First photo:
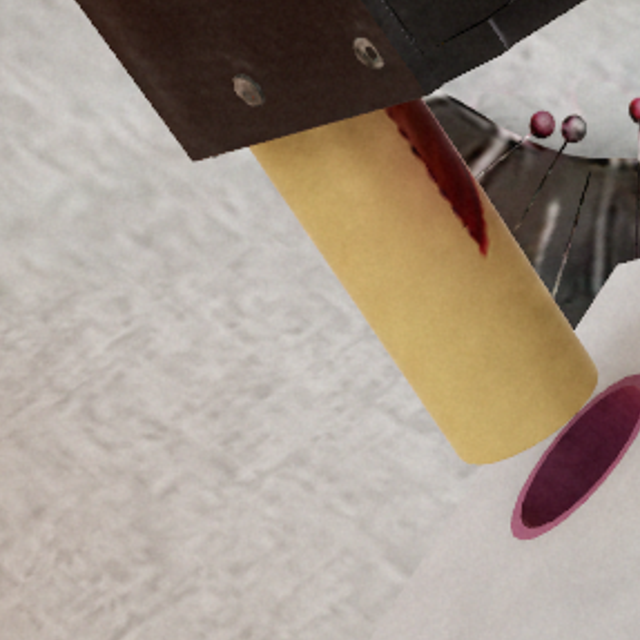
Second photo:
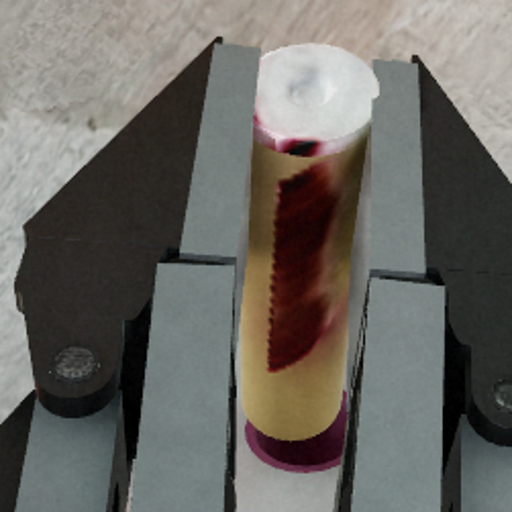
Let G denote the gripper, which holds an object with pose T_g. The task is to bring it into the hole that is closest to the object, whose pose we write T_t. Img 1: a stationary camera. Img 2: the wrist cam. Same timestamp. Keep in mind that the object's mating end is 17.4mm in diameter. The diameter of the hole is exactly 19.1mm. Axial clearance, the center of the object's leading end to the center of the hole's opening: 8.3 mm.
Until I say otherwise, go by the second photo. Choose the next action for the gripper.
Tilt the object's tail end 3.7° to the left and 16.1° away from the viewer, pivoting on its leading end. Shift the object 3 mm to the right and 1 mm away from the viewer. Then guide it straight in.

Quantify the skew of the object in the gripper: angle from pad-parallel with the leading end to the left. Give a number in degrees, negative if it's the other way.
-1.5
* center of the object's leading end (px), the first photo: (529, 414)
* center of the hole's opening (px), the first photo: (581, 455)
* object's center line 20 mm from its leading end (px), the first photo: (428, 262)
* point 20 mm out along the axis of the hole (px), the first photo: (440, 339)
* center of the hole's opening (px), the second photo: (308, 426)
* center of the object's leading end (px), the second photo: (291, 397)
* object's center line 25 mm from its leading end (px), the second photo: (296, 310)
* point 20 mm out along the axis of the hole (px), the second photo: (304, 337)
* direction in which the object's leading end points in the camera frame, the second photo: [-0.10, 0.66, 0.75]
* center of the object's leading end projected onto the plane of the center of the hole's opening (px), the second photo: (293, 433)
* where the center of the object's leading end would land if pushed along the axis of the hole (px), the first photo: (588, 462)

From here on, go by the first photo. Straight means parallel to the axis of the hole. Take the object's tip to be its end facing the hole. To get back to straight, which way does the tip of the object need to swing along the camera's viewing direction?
Toward the camera

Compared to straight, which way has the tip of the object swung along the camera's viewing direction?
Away from the camera

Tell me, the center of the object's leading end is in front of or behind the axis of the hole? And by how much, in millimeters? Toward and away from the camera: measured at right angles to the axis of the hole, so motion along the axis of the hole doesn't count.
3 mm in front

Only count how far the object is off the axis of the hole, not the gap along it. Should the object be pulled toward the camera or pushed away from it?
pushed
